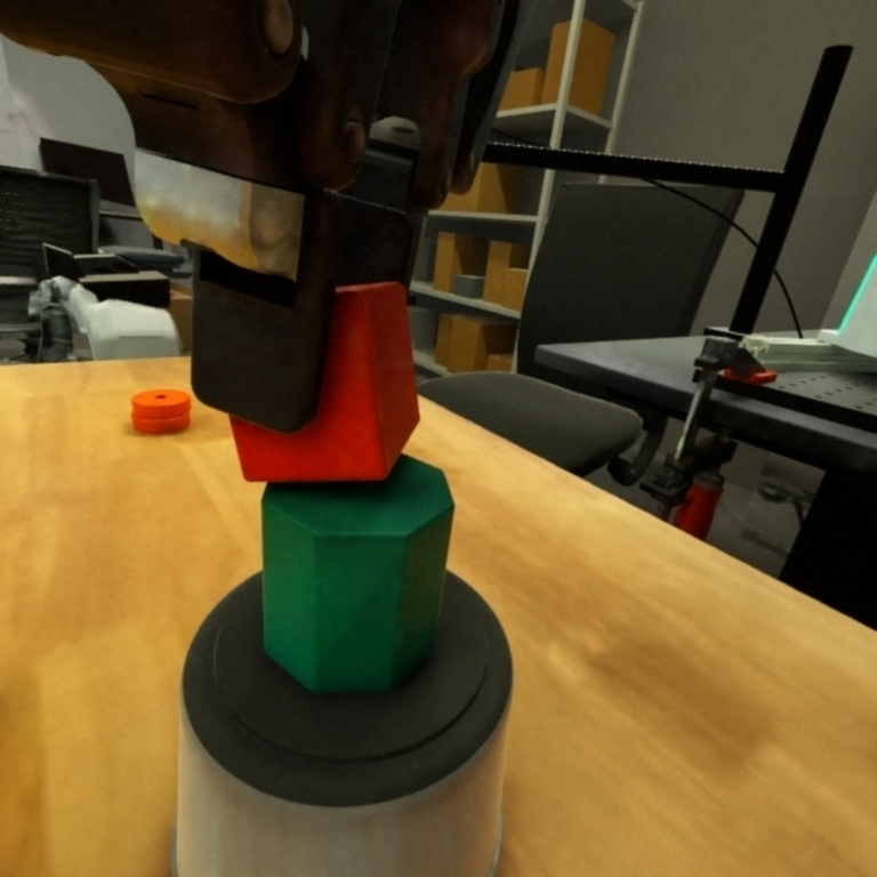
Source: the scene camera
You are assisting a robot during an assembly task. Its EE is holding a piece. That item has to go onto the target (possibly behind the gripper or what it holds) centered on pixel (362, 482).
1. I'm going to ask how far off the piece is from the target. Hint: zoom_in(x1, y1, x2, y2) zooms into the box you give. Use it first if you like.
zoom_in(130, 240, 550, 660)
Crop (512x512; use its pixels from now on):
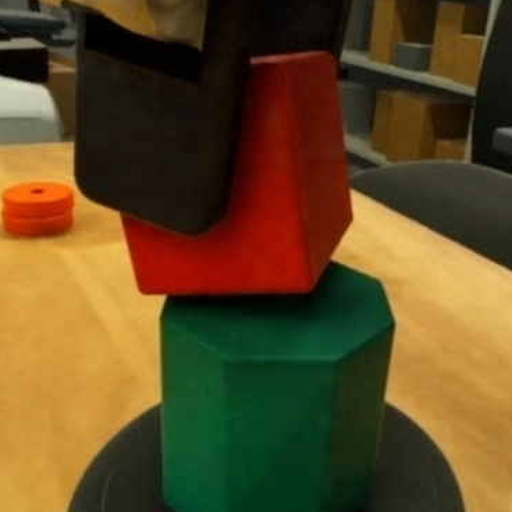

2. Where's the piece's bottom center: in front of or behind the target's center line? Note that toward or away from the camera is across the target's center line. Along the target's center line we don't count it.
Behind

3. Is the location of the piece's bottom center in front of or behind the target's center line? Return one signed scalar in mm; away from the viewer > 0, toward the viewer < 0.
7.0
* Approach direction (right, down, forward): [-0.11, 0.92, 0.38]

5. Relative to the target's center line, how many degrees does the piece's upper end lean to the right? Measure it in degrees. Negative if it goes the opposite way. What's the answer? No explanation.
-11

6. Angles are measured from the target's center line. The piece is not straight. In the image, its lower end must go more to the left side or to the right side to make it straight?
left
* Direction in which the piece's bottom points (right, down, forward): [0.09, 0.94, 0.33]

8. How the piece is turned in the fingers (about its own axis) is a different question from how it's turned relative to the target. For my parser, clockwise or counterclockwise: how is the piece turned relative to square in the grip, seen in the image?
counterclockwise

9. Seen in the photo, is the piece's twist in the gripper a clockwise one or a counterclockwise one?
It's a counterclockwise twist.
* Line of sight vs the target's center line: 62°
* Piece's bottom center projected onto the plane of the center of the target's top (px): (257, 276)
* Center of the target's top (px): (282, 295)
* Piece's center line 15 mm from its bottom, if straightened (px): (262, 174)

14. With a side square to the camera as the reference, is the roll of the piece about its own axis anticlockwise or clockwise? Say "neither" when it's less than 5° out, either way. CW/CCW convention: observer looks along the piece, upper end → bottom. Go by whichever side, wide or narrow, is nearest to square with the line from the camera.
Clockwise
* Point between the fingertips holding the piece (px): (215, 183)

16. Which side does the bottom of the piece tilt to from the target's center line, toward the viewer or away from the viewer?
Toward
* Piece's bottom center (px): (258, 256)
